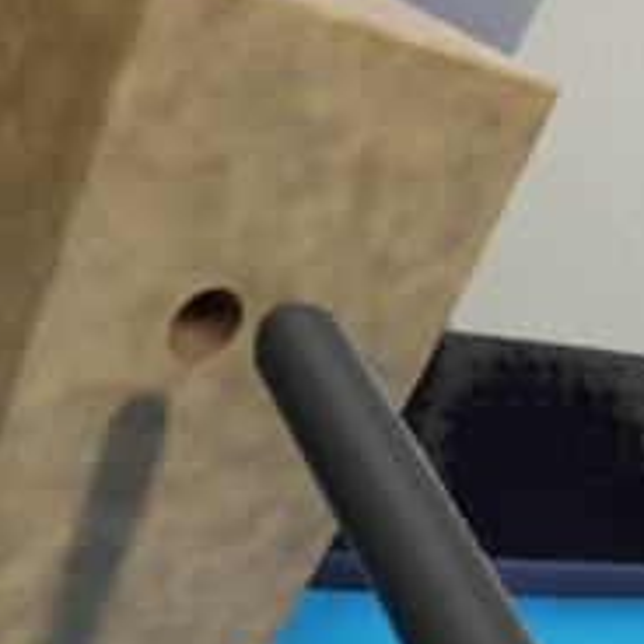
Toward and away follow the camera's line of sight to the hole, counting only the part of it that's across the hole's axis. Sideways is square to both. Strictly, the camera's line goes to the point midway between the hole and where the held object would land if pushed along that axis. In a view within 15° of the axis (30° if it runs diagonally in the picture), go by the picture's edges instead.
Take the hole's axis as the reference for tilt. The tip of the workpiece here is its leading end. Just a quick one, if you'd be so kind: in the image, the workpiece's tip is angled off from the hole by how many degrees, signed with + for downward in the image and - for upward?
-11.8°

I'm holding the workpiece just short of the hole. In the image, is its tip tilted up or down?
Up

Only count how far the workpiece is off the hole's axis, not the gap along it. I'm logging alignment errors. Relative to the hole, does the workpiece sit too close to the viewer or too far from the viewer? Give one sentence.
It sits too close to the viewer.

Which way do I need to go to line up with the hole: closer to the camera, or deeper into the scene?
Deeper into the scene.

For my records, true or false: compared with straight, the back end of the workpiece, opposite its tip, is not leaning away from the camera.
True

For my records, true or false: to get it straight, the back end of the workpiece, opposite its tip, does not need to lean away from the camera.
False

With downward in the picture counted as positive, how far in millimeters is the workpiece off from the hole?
-4.4 mm

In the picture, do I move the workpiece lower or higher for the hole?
Move it lower in the picture.
